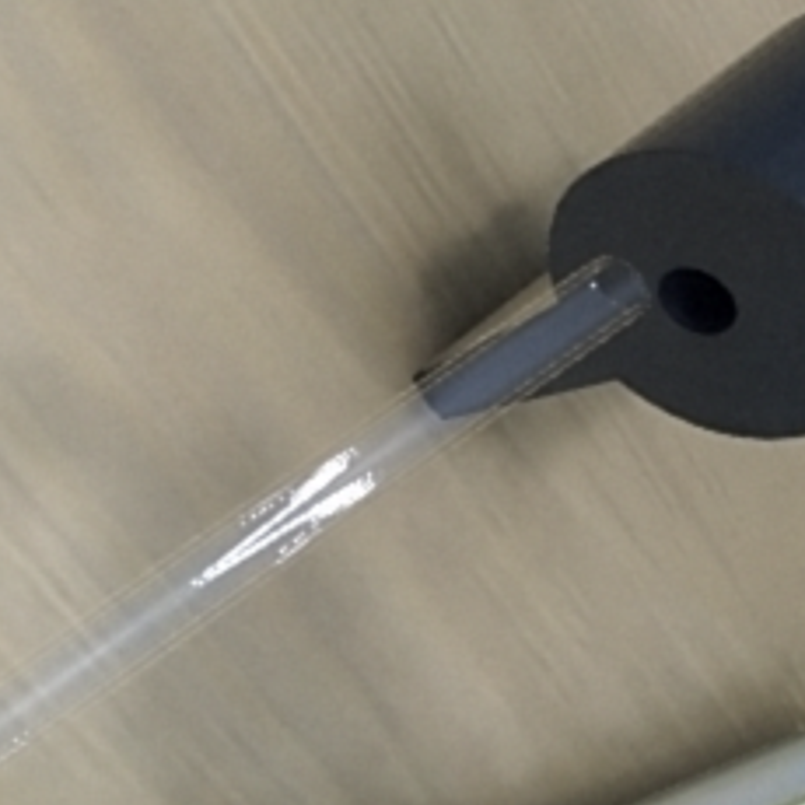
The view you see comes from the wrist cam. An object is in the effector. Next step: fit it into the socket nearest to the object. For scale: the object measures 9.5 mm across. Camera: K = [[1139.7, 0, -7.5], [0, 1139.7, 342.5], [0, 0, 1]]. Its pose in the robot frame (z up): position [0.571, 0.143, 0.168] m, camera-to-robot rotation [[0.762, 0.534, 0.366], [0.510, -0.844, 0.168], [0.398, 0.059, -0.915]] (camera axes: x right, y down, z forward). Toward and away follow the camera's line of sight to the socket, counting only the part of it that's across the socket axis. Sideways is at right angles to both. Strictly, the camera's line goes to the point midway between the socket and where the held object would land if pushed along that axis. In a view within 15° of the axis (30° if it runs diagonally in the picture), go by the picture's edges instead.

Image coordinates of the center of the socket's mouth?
(696, 301)
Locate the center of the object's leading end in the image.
(620, 284)
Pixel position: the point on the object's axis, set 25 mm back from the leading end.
(486, 379)
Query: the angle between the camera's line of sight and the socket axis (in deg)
45.6
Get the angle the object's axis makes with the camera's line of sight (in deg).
53.5
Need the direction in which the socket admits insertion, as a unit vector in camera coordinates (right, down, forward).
[0.79, -0.52, 0.31]
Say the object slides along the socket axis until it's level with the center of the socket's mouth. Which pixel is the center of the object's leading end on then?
(642, 266)
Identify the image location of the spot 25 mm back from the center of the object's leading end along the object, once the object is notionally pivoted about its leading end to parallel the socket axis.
(502, 379)
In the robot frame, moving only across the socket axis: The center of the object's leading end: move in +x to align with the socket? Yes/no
Yes
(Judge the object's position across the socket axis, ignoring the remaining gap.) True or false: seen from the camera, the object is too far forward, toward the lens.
False
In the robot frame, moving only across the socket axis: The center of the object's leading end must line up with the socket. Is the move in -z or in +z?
+z
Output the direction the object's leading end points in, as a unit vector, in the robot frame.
[0.43, 0.90, 0.12]
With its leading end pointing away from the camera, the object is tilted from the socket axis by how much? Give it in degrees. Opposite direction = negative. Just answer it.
-6.2
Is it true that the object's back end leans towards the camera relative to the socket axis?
No
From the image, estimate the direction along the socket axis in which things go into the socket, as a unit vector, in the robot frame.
[0.44, 0.90, 0.00]
